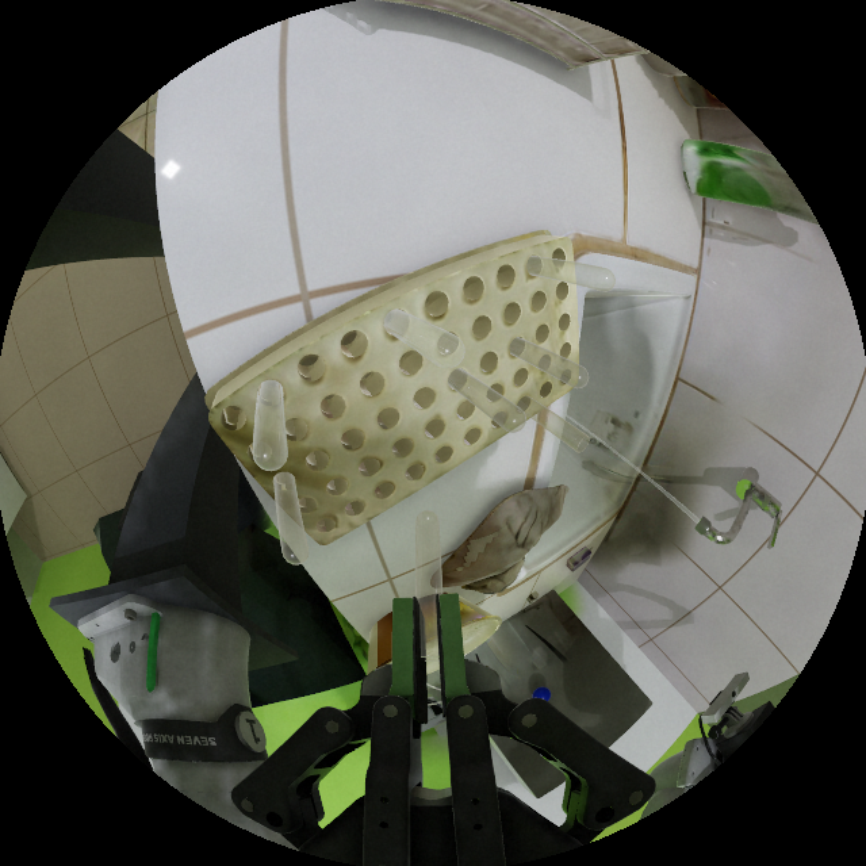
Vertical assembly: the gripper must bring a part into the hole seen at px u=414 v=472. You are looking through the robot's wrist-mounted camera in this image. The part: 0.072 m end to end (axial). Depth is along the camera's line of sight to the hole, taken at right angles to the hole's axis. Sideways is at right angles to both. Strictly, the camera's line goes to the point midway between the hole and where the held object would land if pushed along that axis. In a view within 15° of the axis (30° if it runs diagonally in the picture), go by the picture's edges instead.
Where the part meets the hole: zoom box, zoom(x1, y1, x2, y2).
zoom(370, 410, 570, 610)
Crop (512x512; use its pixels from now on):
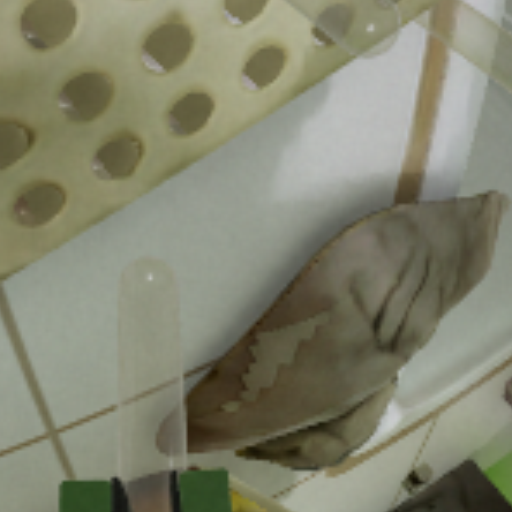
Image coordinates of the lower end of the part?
[148, 262]
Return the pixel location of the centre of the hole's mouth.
[115, 159]
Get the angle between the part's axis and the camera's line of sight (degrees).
51.8
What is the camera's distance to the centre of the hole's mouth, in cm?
18.1 cm
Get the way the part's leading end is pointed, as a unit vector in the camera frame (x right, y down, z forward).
[-0.03, -0.60, 0.80]
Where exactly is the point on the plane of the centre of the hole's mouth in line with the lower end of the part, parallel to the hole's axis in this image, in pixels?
[79, 154]
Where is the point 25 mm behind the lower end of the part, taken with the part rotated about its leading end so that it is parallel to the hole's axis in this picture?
[210, 356]
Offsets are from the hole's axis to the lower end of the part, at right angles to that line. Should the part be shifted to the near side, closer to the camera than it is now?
No
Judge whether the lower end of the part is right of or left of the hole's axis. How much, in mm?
6 mm left
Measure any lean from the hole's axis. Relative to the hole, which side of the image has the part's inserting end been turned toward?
Right
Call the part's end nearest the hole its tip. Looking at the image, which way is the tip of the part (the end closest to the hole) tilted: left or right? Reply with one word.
right
